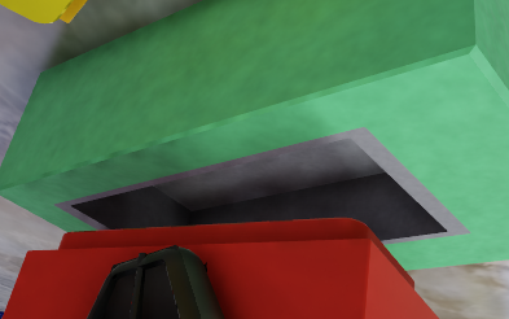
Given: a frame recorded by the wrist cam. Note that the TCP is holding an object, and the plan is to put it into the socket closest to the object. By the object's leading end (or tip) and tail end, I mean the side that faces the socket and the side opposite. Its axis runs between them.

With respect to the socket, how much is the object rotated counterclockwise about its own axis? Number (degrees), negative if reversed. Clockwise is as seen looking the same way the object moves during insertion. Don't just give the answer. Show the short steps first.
Across its leading end, its midline runs from (101, 260) to (393, 253)
Matched to the socket, that would run from (117, 269) to (380, 241)
So it's rolled about 9° clockwise
So: -9
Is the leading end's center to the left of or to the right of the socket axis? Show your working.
Leading end at (229, 257), socket at (244, 217)
Gap along the axis ≈ 9.7 mm
Pushed straight in, it lands at (238, 206)
Its miss has a component of 8.0 px left
Scale that way ≈ 5.44 px/mm
Offset = 8.0 / 5.44 = 1.5 mm
So: left
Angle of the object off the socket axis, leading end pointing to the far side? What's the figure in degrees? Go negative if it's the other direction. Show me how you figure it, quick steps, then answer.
If it were straight, the object would be seen about 69° from end-on
It's seen about 71° from end-on
Its tail end leans 71 - 69 = 2° to the far side, so its leading end points to the near side
So: -2
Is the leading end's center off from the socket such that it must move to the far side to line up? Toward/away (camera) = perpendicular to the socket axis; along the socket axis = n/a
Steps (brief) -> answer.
Leading end at (229, 257), socket at (244, 217)
Gap along the axis ≈ 9.7 mm
Pushed straight in, it lands at (238, 206)
Its miss has a component of 9.6 px to the near side
Scale that way ≈ 2.3 px/mm
Offset = 9.6 / 2.3 = 4.2 mm
So: yes
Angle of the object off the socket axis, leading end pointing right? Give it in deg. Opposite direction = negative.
1
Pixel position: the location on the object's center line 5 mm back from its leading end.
(223, 285)
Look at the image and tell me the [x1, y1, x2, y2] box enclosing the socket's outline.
[69, 137, 448, 268]
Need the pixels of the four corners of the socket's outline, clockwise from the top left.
(69, 205), (350, 137), (448, 231), (178, 268)
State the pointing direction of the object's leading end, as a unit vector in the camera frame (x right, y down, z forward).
[0.18, -0.81, 0.56]
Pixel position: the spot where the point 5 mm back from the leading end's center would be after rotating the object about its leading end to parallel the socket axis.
(224, 285)
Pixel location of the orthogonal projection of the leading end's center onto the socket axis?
(236, 267)
